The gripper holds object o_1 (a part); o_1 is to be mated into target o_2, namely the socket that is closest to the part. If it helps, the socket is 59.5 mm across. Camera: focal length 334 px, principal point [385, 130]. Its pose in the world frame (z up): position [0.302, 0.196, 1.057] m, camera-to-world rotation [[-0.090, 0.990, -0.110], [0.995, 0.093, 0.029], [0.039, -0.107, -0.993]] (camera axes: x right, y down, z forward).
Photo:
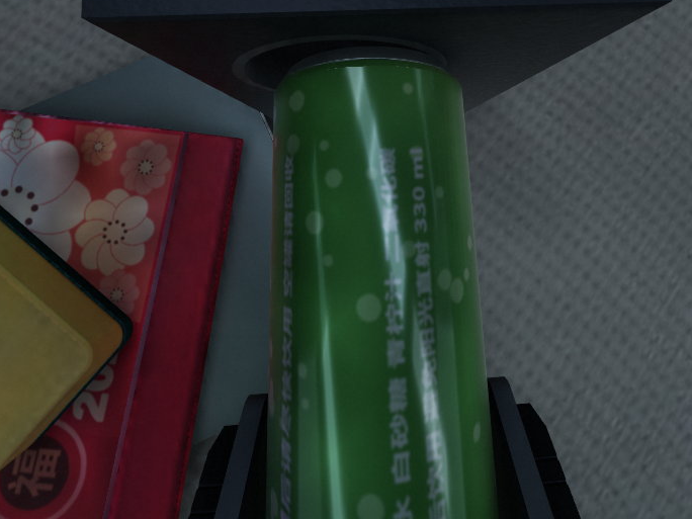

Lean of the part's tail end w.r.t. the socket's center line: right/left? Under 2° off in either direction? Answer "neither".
neither

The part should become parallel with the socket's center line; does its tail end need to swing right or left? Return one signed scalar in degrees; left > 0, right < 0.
-1

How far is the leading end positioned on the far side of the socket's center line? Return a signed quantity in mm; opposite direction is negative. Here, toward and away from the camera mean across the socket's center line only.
-3.6

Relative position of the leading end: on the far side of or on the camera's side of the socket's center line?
camera's side

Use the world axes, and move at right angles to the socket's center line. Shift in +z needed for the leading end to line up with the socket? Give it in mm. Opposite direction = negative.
-3.4

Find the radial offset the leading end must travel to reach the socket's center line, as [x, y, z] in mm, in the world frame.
[1.2, -7.8, -3.4]

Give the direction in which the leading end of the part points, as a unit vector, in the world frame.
[-0.99, -0.13, -0.08]

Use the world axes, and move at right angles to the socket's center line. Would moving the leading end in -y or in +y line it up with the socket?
-y

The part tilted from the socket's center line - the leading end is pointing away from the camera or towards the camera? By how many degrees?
away, 4°

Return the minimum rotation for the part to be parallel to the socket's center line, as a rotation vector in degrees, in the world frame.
[-1, 4, 1]
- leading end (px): [368, 77]
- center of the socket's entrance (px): [343, 74]
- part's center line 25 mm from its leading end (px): [371, 157]
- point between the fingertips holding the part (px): [379, 410]
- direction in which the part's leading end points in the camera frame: [-0.04, -0.98, 0.18]
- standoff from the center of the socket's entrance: 2.3 mm
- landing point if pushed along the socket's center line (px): [368, 70]
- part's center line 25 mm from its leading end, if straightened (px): [373, 158]
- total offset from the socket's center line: 8.6 mm
